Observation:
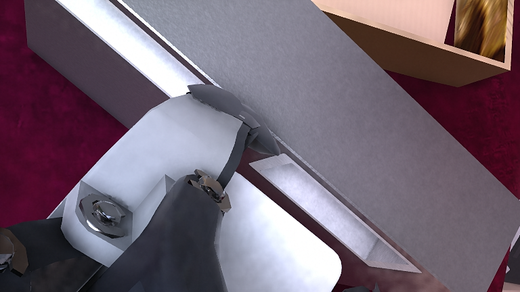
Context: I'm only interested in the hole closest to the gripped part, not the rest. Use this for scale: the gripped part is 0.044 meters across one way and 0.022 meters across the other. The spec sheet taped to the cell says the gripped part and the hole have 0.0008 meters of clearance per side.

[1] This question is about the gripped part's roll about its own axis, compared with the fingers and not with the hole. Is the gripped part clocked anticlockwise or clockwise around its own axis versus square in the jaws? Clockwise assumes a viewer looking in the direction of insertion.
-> anticlockwise
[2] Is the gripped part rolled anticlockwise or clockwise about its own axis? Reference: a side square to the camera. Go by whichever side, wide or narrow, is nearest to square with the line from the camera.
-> clockwise
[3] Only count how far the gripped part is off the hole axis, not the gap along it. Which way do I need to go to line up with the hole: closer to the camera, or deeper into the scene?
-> Deeper into the scene.
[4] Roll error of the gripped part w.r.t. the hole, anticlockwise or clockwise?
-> anticlockwise
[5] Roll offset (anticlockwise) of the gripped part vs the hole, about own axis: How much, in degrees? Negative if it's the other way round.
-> 3
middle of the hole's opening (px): (331, 216)
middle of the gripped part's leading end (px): (274, 215)
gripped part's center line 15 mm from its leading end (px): (244, 259)
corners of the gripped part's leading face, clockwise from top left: (209, 176), (230, 165), (344, 258), (310, 258)
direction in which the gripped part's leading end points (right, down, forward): [0.56, -0.75, 0.35]
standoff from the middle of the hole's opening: 10.5 mm
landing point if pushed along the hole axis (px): (294, 186)
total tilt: 1 degree
